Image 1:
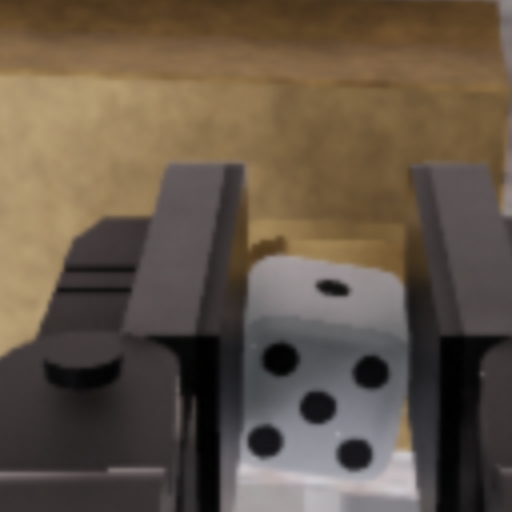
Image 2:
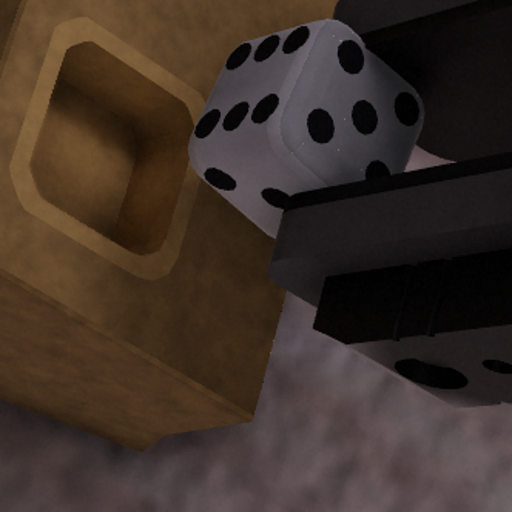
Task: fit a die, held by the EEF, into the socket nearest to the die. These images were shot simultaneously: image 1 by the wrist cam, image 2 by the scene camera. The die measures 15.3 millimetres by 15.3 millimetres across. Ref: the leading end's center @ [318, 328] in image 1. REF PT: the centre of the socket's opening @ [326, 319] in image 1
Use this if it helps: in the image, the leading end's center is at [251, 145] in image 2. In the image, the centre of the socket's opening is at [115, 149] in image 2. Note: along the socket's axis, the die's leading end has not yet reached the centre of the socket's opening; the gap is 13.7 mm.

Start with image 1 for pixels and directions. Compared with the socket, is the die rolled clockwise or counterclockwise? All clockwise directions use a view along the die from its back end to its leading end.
Clockwise
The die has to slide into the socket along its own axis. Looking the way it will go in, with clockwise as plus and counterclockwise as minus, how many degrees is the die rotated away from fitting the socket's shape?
+8°
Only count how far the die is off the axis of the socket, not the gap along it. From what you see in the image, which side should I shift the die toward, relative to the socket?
The right
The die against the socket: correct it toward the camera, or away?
away
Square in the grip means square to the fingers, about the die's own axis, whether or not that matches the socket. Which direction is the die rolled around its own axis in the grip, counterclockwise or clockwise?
Clockwise
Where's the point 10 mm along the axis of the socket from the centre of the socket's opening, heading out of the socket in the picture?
[323, 364]
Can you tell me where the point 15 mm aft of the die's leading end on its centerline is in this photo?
[317, 406]
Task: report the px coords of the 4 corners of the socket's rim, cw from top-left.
[241, 236], [415, 241], [408, 400], [237, 395]
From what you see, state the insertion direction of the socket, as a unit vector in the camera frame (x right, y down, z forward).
[-0.03, -0.24, 0.97]
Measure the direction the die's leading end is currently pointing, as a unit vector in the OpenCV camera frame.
[-0.06, -0.25, 0.97]
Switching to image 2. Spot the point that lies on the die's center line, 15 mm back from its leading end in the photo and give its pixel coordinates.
[362, 117]
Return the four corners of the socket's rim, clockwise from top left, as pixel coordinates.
[73, 28], [202, 114], [157, 269], [21, 186]
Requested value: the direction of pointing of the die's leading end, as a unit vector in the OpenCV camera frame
[-0.65, 0.17, 0.74]
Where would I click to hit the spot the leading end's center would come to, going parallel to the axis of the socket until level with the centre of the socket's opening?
[158, 171]
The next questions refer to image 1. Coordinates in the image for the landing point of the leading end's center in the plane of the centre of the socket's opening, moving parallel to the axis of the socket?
[323, 268]
